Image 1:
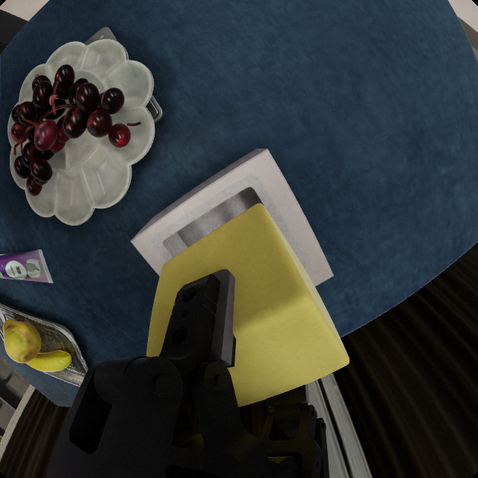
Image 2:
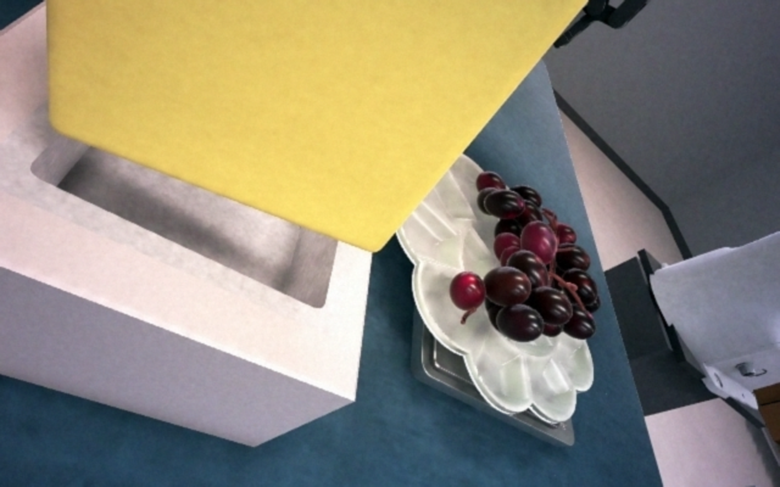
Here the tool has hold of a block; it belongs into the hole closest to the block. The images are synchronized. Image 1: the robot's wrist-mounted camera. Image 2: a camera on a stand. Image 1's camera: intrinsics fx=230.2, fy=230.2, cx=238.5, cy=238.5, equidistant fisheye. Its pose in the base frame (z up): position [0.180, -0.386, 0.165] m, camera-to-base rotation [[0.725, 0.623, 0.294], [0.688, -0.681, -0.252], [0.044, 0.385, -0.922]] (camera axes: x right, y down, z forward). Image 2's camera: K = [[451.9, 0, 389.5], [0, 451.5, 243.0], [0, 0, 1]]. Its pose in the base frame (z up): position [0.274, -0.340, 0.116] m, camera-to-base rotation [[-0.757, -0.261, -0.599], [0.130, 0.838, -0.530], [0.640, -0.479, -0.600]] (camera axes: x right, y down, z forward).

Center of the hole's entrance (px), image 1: [233, 256]
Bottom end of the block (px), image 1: [240, 272]
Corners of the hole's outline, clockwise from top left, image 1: [160, 242], [251, 184], [301, 269], [220, 312]
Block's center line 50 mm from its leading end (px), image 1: [252, 338]
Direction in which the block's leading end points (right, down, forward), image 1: [-0.11, -0.52, 0.84]
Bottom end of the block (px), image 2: [266, 114]
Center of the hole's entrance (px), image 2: [240, 159]
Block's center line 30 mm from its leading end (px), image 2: [310, 12]
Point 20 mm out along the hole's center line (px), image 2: [272, 116]
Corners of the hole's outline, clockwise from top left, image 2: [165, 20], [355, 152], [325, 313], [23, 171]
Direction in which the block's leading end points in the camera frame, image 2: [-0.50, 0.57, 0.65]
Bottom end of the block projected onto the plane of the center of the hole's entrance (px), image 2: [231, 162]
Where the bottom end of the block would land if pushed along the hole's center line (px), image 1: [238, 256]

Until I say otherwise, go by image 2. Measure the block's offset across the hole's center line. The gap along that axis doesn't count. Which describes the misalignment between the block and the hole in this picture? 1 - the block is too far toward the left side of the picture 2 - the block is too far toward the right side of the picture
1

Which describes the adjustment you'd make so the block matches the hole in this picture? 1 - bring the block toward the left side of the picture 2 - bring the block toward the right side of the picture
2

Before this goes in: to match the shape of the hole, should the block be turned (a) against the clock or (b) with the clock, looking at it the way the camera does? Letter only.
b

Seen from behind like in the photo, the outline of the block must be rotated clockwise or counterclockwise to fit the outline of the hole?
clockwise

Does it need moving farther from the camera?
Yes.

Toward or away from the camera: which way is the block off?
Toward the camera

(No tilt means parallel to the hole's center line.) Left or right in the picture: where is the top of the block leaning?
Left
